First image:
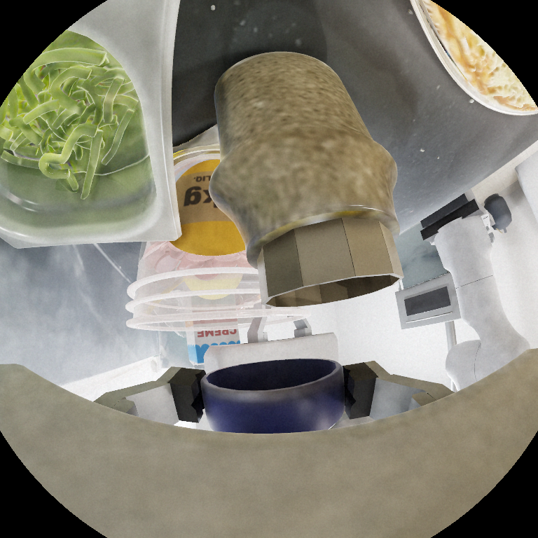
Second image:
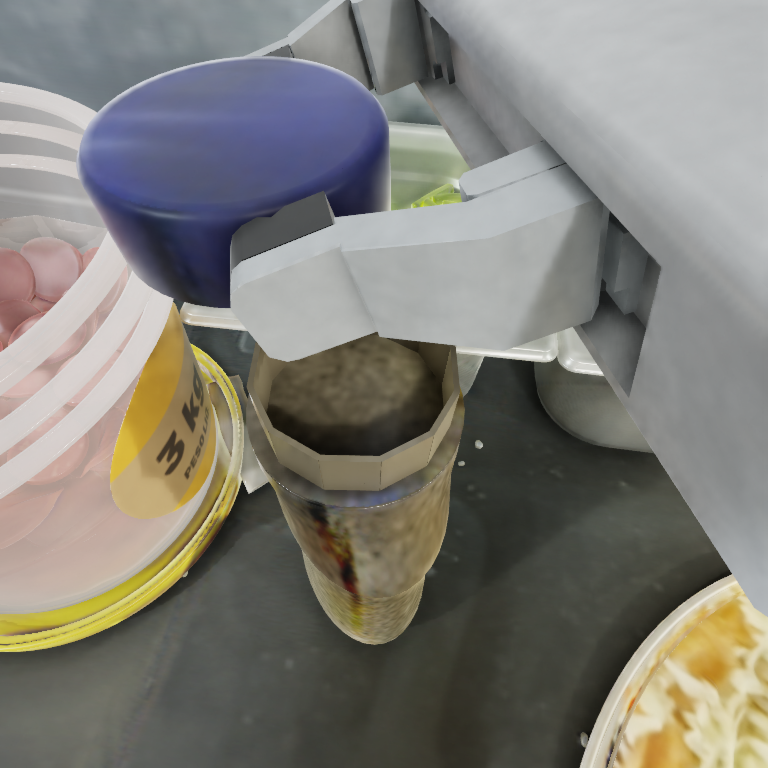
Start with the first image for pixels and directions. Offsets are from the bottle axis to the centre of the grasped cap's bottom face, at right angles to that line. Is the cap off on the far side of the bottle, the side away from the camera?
Yes
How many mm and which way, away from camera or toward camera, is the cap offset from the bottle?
13 mm away from the camera.
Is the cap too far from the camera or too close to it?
Too far from the camera, by 13 mm.
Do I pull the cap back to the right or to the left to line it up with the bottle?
right
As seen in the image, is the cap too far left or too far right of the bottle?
Too far left
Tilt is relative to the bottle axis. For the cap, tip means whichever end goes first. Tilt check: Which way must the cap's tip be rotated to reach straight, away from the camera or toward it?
The tip must be rotated 2° away from the camera.
